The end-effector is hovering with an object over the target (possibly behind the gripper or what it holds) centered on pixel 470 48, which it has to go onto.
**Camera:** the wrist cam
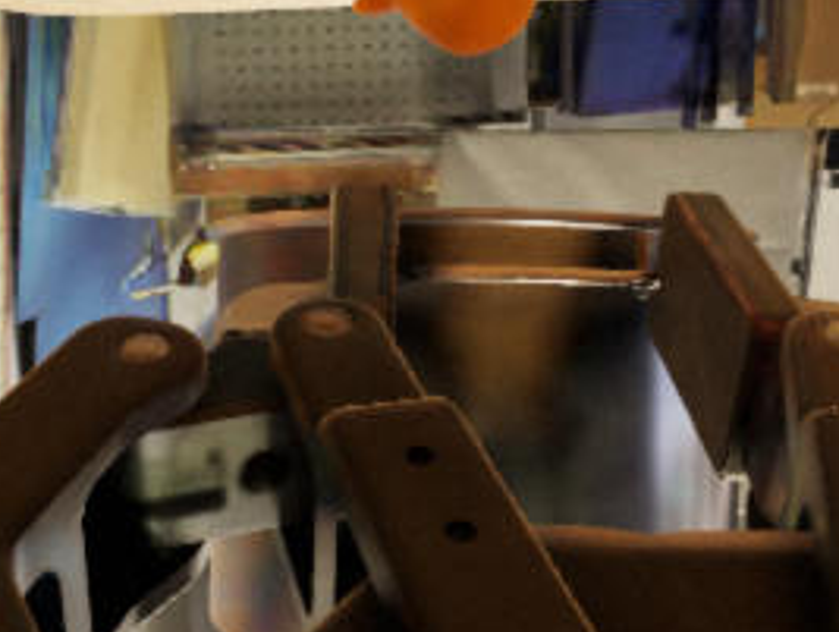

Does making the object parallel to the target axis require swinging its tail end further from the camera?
Yes

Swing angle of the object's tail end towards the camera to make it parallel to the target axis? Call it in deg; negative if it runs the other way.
-11

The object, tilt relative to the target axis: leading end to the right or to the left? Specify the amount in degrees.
2 degrees right

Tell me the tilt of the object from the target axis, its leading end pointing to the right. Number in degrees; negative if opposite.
2
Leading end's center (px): [474, 233]
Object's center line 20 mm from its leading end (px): [472, 345]
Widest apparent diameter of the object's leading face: 553 px
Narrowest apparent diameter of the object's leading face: 48 px
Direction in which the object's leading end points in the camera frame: [0.02, -1.00, 0.05]
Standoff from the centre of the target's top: 33 mm
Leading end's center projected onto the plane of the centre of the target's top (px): [471, 48]
